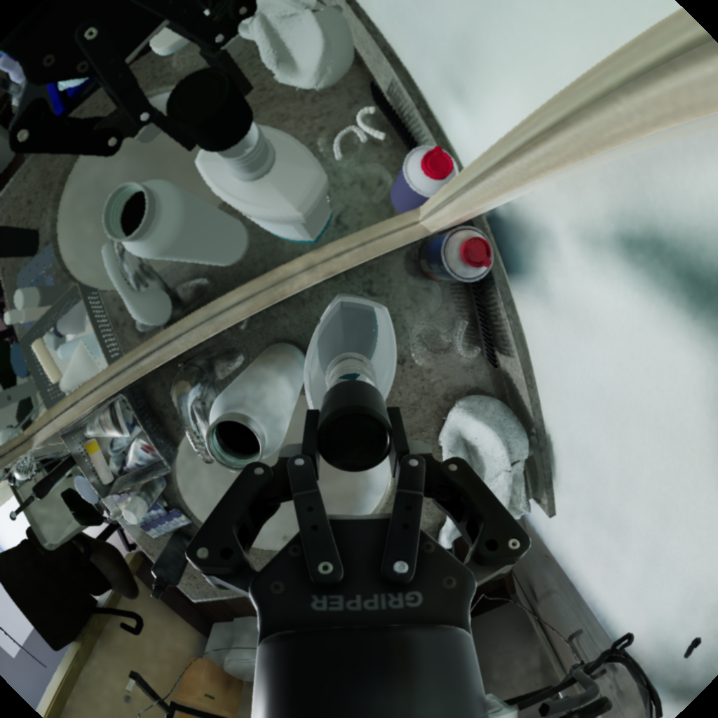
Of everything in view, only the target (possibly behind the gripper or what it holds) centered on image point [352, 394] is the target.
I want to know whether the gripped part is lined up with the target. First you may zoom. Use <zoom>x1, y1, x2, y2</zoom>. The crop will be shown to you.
<zoom>300, 340, 410, 450</zoom>
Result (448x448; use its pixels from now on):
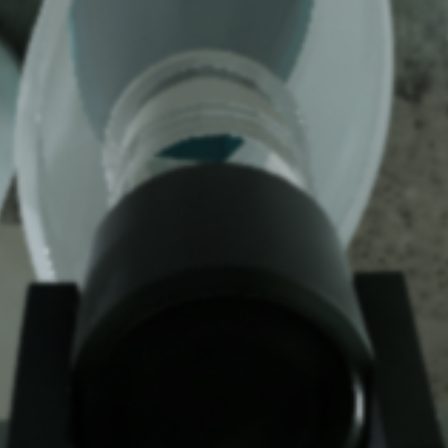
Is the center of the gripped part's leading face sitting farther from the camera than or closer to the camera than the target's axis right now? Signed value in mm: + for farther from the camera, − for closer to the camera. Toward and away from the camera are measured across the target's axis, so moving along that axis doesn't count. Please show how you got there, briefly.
Leading end at (215, 283), target at (214, 223)
Gap along the axis ≈ 21.0 mm
Pushed straight on, it lands at (211, 236)
Its miss has a component of 13.1 px farther from the camera
Scale that way ≈ 5.48 px/mm
Offset = 13.1 / 5.48 = 2.4 mm
Answer: 2.4
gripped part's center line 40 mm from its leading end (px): (224, 414)
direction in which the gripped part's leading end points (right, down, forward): [-0.05, -0.28, 0.96]
